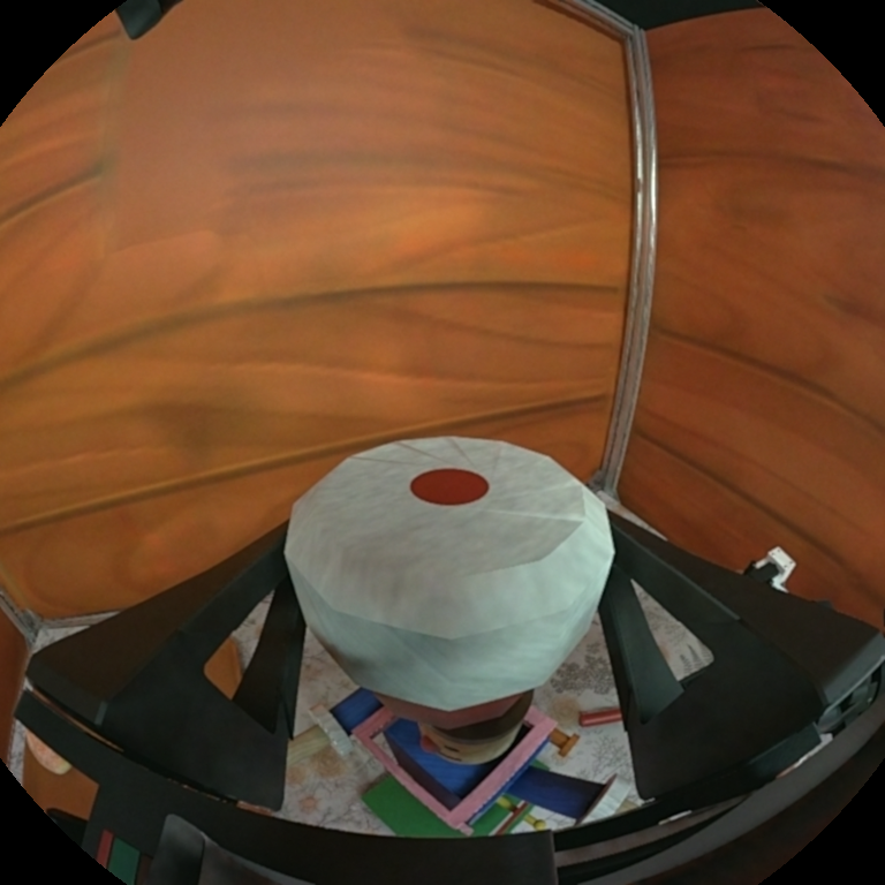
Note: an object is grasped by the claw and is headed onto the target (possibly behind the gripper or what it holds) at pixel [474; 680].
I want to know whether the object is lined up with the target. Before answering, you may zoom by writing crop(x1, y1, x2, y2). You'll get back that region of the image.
crop(280, 450, 620, 790)
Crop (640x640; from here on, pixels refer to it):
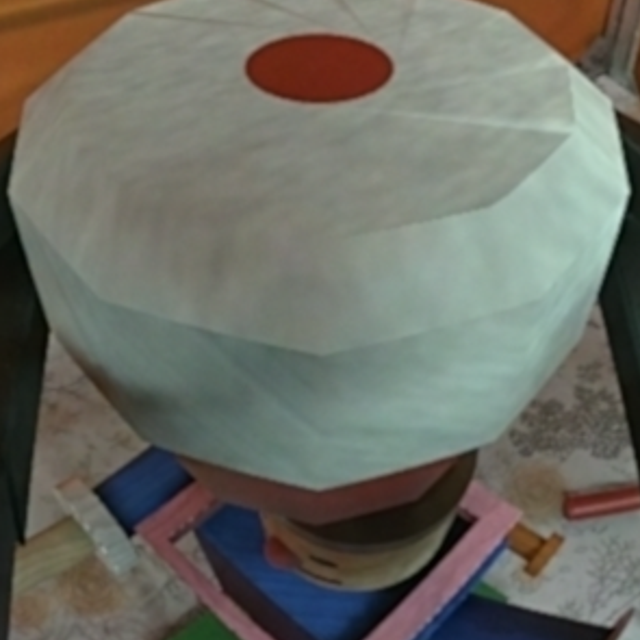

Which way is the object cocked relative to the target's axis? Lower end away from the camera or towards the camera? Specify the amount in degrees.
6° towards

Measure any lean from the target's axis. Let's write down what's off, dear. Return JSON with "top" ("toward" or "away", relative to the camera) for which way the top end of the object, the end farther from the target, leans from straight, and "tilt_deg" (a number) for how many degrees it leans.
{"top": "away", "tilt_deg": 6}
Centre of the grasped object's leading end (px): (316, 374)
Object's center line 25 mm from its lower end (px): (317, 274)
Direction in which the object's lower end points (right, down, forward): [0.00, 0.93, 0.37]
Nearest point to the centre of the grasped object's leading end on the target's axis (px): (374, 372)
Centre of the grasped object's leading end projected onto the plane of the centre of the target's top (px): (316, 434)
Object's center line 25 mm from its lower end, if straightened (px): (317, 288)
